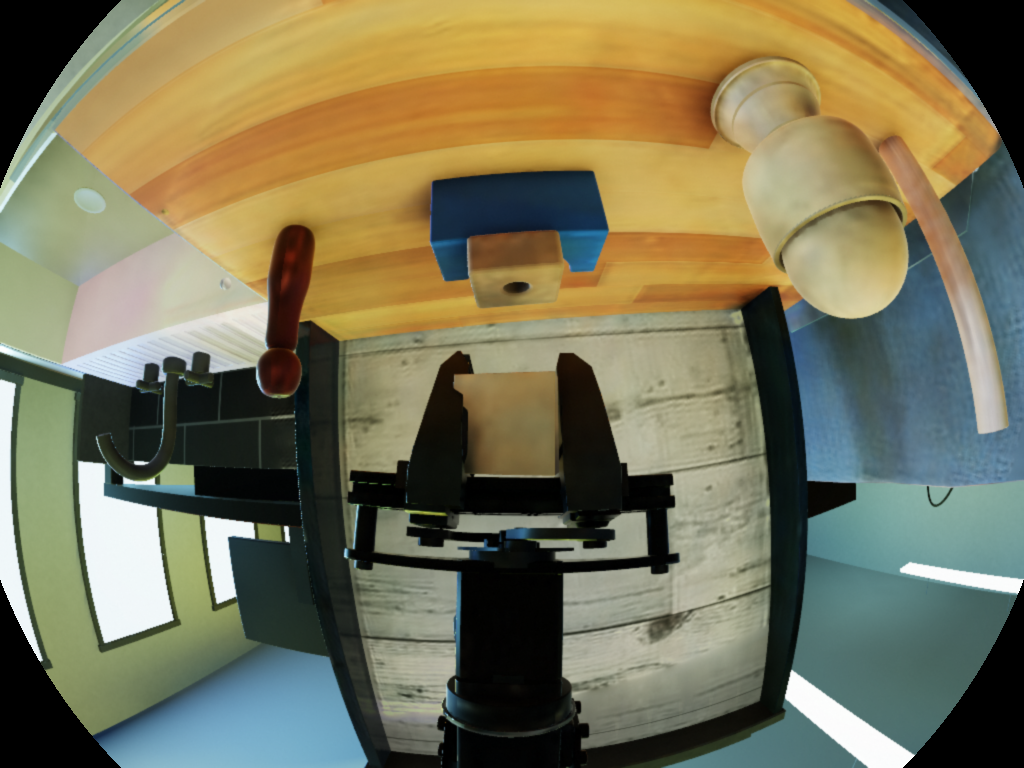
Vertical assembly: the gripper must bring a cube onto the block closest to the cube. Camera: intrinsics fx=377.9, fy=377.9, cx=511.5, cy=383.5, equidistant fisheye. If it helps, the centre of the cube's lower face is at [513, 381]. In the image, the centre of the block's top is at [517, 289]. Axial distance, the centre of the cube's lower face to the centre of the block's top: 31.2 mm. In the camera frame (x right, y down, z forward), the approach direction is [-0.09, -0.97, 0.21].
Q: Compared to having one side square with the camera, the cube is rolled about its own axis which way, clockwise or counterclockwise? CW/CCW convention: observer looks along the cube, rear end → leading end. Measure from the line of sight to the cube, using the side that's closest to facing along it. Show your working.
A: Across its leading end, its midline runs from [468, 382] to [559, 380]
Square to the camera, that would run from [466, 381] to [559, 381]
So it's rolled about 12° counterclockwise
=> Counterclockwise
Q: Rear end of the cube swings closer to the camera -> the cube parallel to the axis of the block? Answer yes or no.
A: Yes
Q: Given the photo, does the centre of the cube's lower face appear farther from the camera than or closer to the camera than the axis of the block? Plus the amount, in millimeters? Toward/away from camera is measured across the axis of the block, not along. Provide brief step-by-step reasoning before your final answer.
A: Leading end at [513, 381], block at [517, 289]
Gap along the axis ≈ 31.2 mm
Pushed straight on, it lands at [505, 292]
Its miss has a component of 2.1 px farther from the camera
Scale that way ≈ 1.27 px/mm
Offset = 2.1 / 1.27 = 1.7 mm
=> 1.7 mm farther
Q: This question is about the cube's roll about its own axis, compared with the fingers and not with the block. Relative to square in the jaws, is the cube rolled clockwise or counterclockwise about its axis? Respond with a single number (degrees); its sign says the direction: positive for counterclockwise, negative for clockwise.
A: 11
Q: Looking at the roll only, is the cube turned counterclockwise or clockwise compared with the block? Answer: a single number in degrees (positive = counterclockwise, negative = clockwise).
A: 10
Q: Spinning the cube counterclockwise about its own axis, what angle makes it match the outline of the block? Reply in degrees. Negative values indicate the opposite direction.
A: -10
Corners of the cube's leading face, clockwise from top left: [453, 374], [555, 370], [562, 387], [481, 389]
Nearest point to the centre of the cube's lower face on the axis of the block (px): [525, 379]
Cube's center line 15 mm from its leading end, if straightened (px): [517, 428]
